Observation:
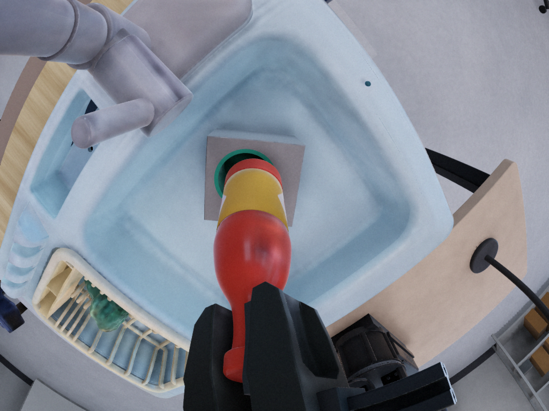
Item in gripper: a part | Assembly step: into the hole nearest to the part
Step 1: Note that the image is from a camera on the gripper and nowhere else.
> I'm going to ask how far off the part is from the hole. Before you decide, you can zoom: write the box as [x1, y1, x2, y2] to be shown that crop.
[150, 80, 380, 310]
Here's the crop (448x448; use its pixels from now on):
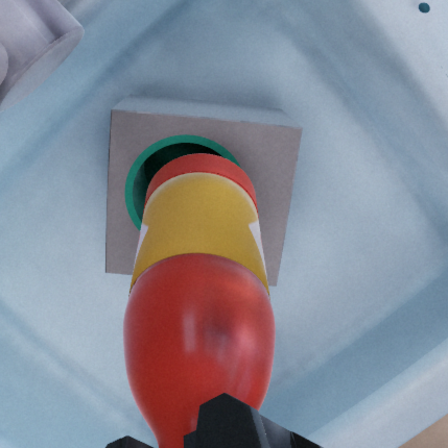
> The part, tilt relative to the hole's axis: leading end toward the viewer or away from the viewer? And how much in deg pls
13 degrees toward
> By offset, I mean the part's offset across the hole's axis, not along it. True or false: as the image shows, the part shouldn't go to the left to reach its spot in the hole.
False
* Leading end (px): (200,200)
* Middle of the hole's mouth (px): (185,195)
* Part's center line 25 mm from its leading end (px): (200,249)
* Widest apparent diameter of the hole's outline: 107 px
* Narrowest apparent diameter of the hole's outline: 102 px
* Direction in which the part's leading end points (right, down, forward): [-0.06, -0.60, 0.80]
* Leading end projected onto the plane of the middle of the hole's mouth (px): (200,194)
